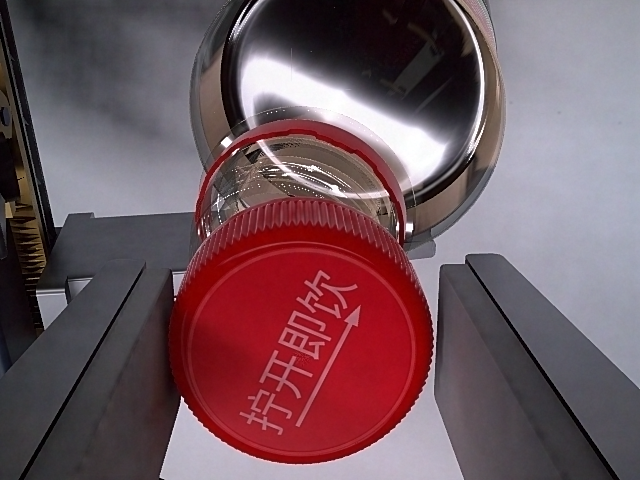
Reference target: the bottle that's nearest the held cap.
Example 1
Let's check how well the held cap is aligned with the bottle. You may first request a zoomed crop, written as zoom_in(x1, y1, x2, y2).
zoom_in(120, 90, 510, 480)
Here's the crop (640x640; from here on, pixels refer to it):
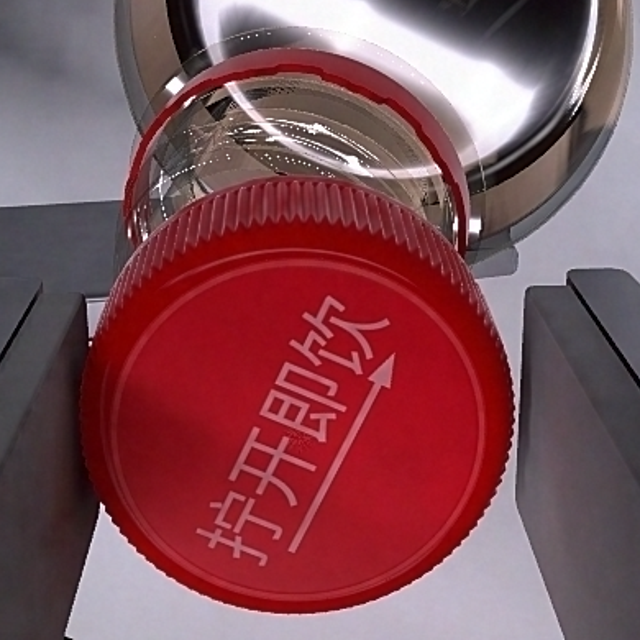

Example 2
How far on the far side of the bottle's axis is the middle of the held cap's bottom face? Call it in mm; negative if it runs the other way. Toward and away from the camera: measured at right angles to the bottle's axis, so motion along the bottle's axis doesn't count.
2

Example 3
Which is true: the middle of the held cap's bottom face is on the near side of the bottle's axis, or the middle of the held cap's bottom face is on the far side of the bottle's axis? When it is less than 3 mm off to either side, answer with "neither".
neither

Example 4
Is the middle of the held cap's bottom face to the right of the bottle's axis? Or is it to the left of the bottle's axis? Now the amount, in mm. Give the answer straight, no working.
Right, 4 mm

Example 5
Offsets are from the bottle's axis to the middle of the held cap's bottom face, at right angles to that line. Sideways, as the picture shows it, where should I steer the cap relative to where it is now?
Further left

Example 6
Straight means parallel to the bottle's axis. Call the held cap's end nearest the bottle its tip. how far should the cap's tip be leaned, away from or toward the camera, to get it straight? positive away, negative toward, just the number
-14°
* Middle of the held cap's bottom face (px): (296, 362)
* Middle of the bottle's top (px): (265, 297)
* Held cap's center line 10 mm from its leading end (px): (298, 420)
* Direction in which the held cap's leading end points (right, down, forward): [-0.04, -0.30, 0.95]
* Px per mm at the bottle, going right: 12.8
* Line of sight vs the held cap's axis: 23 deg
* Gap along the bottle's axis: 4 mm
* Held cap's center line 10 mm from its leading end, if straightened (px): (269, 443)
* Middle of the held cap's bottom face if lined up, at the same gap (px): (252, 327)
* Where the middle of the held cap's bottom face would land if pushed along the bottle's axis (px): (306, 331)
